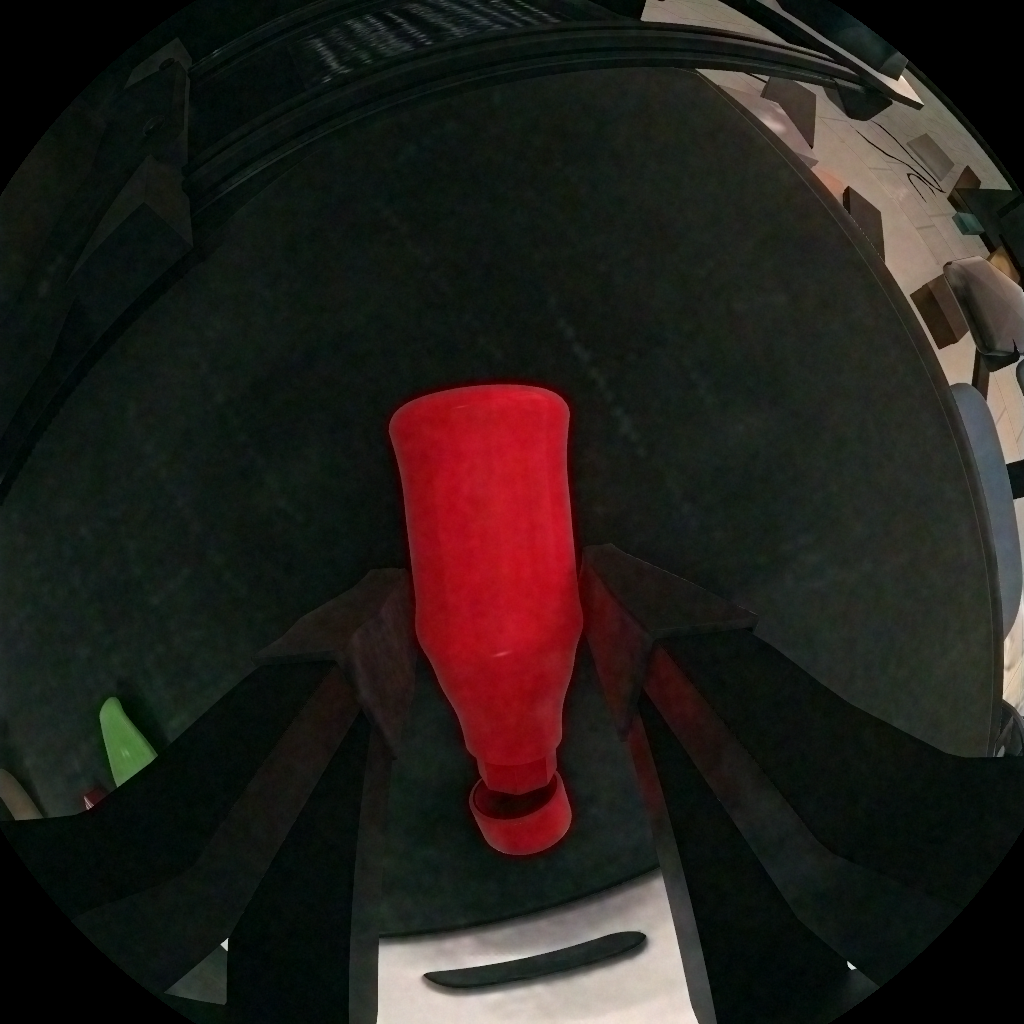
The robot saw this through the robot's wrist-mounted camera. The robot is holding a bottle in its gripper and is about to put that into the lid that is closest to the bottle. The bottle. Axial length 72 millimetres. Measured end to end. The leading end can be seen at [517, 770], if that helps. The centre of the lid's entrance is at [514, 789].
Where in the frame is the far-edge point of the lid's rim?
[506, 766]

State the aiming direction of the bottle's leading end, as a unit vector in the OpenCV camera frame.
[0.10, 0.99, 0.06]

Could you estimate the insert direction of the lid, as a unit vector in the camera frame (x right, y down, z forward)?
[0.25, 0.97, 0.07]

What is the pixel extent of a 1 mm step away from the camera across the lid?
2.9

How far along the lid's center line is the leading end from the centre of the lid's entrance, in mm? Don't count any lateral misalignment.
5.2 mm

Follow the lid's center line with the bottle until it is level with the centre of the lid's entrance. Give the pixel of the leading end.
[524, 787]

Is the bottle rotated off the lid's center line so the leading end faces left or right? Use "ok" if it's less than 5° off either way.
Left

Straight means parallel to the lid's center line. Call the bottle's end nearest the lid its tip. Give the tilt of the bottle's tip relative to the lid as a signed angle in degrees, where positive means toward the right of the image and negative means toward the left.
-9°
